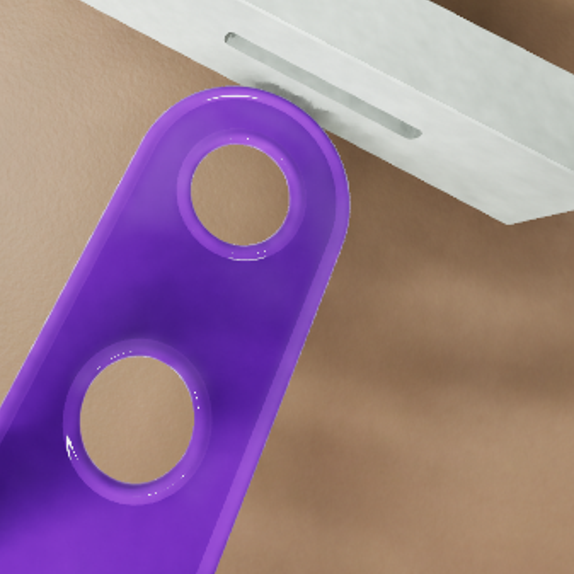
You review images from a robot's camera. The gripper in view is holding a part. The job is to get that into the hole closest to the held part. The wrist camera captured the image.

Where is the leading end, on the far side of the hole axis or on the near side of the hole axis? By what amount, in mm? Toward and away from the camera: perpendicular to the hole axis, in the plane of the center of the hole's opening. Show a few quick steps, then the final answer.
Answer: Leading end at x=284, y=99, hole at x=321, y=86
Gap along the axis ≈ 2.7 mm
Pushed straight in, it lands at x=288, y=90
Its miss has a component of 17.0 px to the far side
Scale that way ≈ 1.67 px/mm
Offset = 17.0 / 1.67 = 10.2 mm
Final answer: far side, 10.2 mm
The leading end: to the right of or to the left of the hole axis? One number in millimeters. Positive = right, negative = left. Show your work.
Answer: Leading end at x=284, y=99, hole at x=321, y=86
Gap along the axis ≈ 2.7 mm
Pushed straight in, it lands at x=288, y=90
Its miss has a component of 27.7 px left
Scale that way ≈ 4.26 px/mm
Offset = 27.7 / 4.26 = 6.5 mm
Final answer: -6.5
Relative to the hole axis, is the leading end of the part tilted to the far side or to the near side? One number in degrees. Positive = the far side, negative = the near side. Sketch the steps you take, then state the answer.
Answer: If it were straight, the part would be seen about 68° from end-on
It's seen about 67° from end-on
Its tail end leans 68 - 67 = 1° to the near side, so its leading end points to the far side
Final answer: 1
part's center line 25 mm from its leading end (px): x=242, y=189
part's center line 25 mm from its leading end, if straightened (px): x=242, y=189
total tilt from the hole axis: 1 degree
